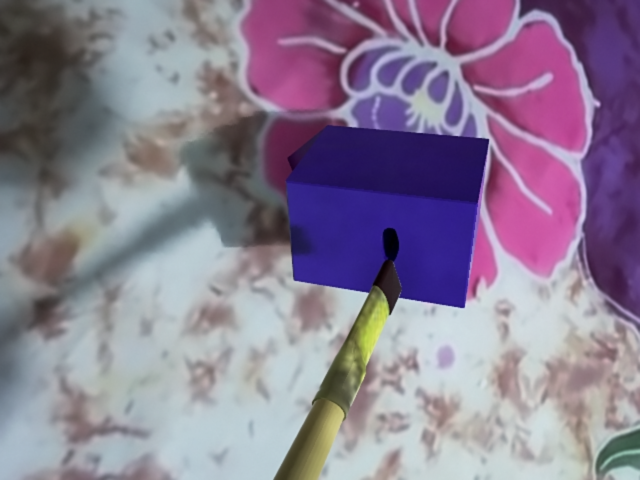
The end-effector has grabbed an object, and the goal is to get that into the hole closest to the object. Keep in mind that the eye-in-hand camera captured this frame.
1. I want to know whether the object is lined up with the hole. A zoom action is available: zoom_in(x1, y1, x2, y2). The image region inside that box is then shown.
zoom_in(280, 190, 530, 440)
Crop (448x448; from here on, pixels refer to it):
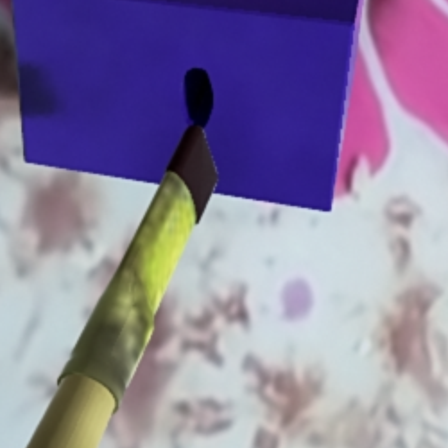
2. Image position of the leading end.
[203, 150]
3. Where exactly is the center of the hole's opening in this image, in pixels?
[196, 98]
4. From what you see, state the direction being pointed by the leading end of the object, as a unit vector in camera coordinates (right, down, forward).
[0.39, -0.60, 0.70]
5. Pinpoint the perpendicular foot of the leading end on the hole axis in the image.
[171, 164]
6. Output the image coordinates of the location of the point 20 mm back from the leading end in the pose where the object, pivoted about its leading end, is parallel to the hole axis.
[170, 247]
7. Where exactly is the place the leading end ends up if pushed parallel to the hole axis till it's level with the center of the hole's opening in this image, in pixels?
[226, 84]
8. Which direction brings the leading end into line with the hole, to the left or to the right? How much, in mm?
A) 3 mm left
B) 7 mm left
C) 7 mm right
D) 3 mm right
A
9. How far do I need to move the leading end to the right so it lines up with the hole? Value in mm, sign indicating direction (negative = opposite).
-3
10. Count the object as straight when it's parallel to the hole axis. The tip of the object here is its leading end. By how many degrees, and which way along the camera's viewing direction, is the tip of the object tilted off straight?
7° toward the camera
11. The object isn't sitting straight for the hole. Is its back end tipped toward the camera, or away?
Away
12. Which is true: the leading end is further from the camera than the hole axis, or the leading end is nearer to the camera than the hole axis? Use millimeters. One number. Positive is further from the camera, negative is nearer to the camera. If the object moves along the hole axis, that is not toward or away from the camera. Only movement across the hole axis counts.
-4
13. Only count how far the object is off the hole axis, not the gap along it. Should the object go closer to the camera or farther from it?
Farther
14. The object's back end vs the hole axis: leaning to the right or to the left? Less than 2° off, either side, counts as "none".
Left
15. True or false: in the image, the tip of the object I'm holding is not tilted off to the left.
True
